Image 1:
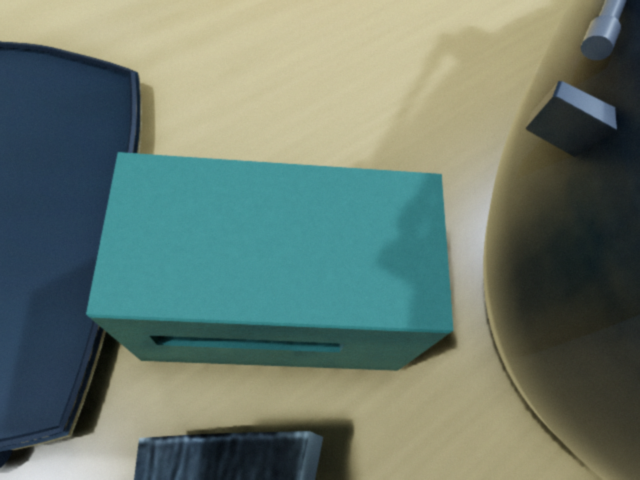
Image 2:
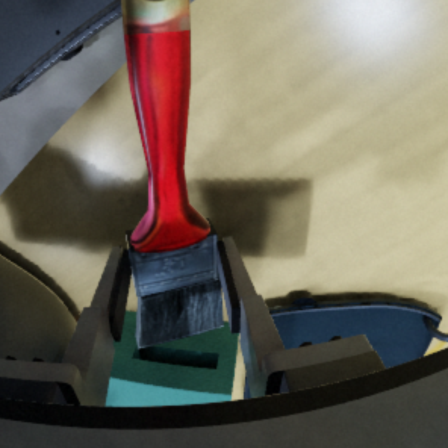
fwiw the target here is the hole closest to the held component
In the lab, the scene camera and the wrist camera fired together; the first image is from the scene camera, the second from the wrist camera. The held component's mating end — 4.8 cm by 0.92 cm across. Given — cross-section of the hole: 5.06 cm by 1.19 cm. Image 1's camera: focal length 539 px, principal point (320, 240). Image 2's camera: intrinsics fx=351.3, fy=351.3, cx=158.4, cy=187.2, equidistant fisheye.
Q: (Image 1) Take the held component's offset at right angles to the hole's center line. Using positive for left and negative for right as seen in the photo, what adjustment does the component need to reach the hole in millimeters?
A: -3.5 mm

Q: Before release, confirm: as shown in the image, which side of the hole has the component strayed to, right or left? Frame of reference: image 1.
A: Left

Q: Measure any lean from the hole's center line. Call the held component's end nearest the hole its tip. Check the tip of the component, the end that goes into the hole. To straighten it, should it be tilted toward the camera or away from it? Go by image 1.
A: Toward the camera

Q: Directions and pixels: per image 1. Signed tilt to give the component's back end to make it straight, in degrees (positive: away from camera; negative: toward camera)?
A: +5.4°
